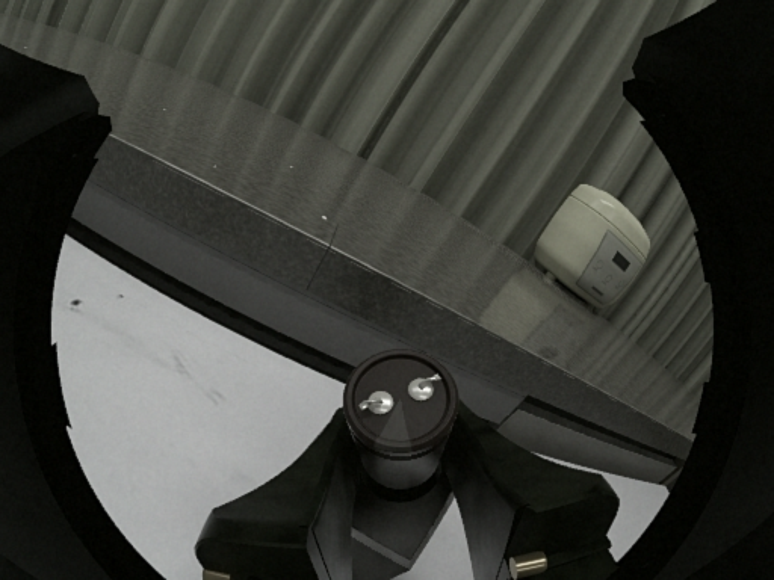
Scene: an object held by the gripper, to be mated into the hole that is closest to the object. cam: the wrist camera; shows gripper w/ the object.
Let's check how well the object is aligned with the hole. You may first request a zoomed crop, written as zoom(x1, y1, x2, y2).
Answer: zoom(300, 310, 570, 580)
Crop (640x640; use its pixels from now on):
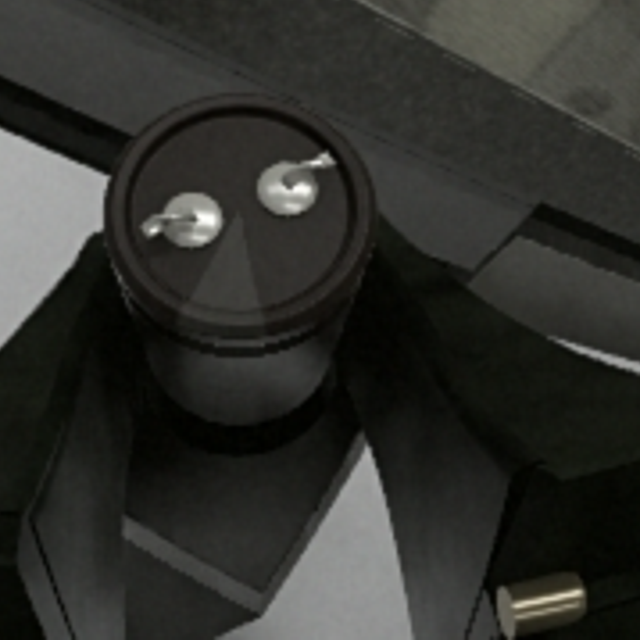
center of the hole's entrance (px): (239, 367)
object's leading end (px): (239, 337)
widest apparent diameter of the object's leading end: 185 px
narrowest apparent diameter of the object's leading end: 171 px
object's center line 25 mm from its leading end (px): (239, 283)
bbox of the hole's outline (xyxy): [143, 285, 335, 456]
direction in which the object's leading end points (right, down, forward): [0.03, 0.67, 0.74]
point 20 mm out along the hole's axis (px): (235, 310)
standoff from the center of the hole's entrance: 0.0025 m
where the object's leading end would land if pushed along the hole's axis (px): (240, 344)

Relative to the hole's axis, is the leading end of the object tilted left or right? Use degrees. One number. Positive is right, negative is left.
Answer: -1

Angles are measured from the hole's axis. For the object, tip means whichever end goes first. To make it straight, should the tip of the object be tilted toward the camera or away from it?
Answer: The tip should be tilted 9° toward the camera.

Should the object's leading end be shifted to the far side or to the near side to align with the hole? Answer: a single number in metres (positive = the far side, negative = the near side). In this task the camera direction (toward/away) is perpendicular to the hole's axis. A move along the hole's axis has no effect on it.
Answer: -0.0040

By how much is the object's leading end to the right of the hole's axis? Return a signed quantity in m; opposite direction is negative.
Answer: +0.0003
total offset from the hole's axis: 0.0040 m
